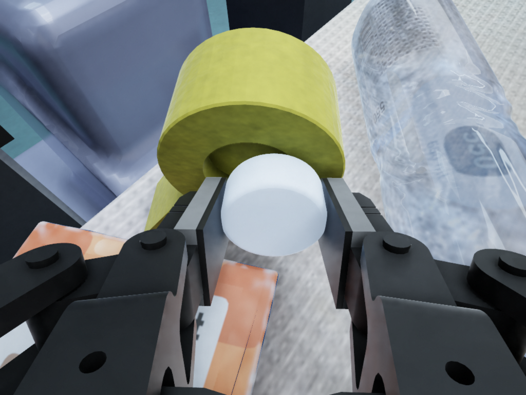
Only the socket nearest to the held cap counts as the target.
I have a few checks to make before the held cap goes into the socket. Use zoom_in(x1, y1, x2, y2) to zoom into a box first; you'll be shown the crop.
zoom_in(180, 60, 410, 290)
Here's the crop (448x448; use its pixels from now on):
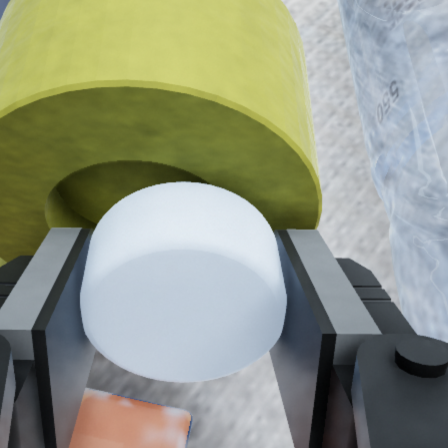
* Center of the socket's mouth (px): (138, 223)
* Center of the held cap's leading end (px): (182, 257)
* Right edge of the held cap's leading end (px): (275, 261)
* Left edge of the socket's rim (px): (45, 218)
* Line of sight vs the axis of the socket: 55°
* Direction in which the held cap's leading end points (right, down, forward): [0.03, -0.67, 0.74]
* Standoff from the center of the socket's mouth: 6.4 mm
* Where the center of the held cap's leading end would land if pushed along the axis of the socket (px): (183, 226)

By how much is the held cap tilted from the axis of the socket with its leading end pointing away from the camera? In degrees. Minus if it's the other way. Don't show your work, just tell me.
+17

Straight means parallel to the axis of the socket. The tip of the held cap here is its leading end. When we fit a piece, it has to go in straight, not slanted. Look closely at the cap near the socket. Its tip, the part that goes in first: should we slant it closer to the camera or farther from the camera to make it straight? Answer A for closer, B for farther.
A

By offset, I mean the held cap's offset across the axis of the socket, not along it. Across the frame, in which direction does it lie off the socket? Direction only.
right

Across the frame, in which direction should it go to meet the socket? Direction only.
left

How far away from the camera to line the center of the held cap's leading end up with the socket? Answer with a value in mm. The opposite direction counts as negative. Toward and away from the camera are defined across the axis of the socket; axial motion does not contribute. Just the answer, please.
0.0
